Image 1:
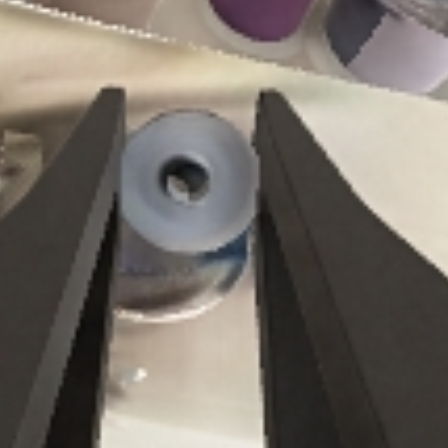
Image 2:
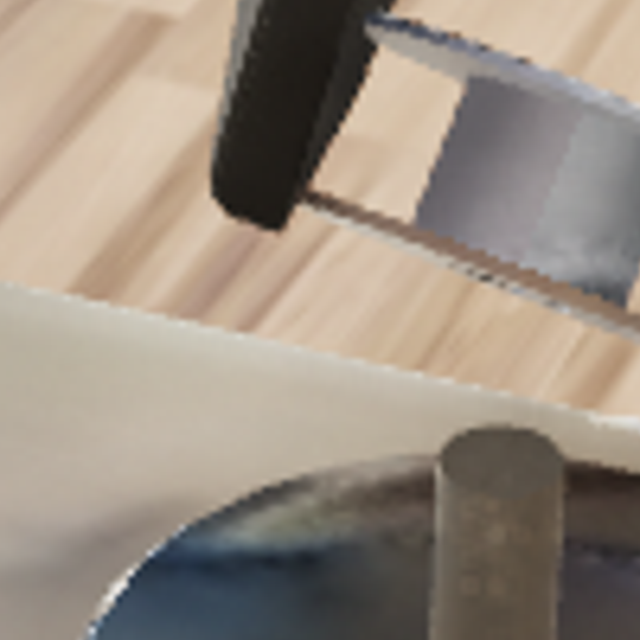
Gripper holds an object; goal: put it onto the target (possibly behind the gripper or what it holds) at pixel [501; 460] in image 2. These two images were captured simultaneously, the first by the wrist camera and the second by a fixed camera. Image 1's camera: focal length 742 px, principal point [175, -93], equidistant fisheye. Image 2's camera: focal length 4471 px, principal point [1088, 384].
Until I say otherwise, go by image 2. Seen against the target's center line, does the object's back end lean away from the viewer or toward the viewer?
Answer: Away
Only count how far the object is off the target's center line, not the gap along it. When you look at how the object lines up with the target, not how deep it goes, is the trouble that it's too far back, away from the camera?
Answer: Yes
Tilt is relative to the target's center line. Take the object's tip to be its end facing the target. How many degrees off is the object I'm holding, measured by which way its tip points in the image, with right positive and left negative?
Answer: -19°
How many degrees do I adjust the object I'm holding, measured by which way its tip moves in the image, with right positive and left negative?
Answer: 19°
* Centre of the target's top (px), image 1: [172, 191]
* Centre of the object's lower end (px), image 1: [188, 174]
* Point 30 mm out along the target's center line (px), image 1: [234, 99]
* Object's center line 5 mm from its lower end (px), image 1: [188, 179]
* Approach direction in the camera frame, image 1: [-0.27, 0.70, 0.66]
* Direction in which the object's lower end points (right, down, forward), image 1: [0.00, 0.20, 0.98]
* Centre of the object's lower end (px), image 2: [509, 287]
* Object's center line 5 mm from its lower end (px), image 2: [552, 180]
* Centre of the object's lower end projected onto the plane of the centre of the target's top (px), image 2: [501, 449]
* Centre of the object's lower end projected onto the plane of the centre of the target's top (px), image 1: [173, 196]
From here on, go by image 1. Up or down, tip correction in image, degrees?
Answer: Down 35°
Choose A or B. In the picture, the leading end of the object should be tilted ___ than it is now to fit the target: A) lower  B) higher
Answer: A
